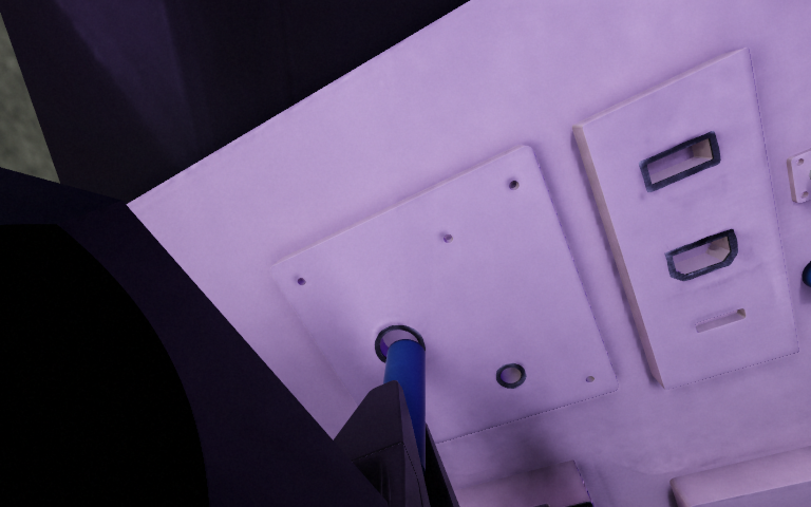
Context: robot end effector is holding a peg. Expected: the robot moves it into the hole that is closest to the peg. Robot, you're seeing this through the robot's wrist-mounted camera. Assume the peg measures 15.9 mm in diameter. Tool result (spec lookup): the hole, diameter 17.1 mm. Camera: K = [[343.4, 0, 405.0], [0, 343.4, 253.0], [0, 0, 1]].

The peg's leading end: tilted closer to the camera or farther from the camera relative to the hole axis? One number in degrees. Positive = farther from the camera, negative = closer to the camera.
-6
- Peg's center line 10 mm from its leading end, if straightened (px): (404, 368)
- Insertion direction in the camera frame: [0.08, -0.34, 0.94]
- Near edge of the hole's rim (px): (401, 329)
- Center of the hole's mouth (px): (399, 347)
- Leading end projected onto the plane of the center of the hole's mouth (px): (407, 348)
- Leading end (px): (406, 353)
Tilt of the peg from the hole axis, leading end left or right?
Left
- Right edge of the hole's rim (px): (419, 350)
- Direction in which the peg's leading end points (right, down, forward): [0.05, -0.44, 0.90]
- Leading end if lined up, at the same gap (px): (398, 352)
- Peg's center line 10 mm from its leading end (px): (405, 371)
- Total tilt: 6°
